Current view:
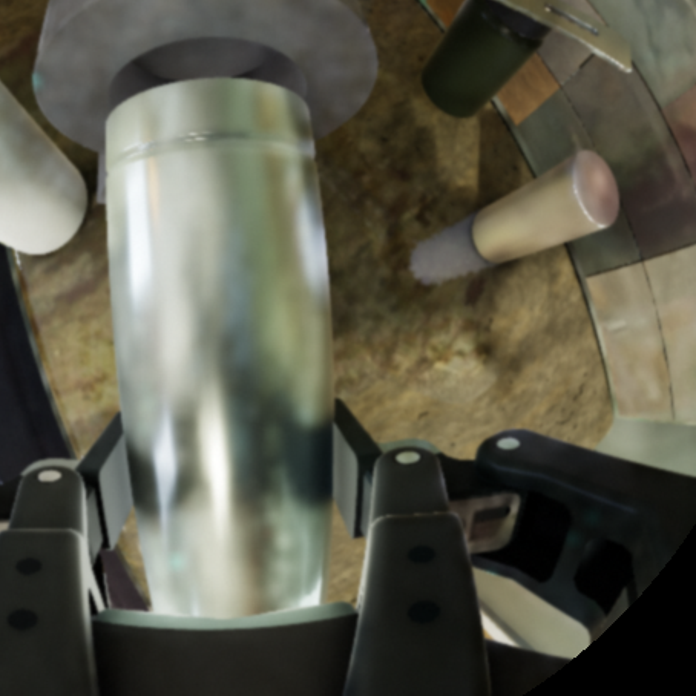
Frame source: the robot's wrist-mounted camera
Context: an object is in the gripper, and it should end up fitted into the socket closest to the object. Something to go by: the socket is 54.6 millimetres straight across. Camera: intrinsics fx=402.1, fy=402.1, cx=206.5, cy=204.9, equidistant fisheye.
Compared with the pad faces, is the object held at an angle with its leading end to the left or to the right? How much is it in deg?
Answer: 0 degrees
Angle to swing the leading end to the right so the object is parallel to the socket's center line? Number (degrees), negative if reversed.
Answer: 0
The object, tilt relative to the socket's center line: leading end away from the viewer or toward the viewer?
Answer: Toward
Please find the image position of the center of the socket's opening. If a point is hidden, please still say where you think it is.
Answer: [207, 102]
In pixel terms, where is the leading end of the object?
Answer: [207, 123]
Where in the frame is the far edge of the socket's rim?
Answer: [210, 145]
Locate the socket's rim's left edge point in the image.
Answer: [109, 111]
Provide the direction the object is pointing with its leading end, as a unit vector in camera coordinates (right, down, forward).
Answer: [-0.07, -0.98, 0.17]
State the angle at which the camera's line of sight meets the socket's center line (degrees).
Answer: 58 degrees
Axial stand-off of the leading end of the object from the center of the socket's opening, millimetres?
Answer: 6.6 mm
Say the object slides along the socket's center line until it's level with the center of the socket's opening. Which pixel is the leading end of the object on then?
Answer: [206, 102]
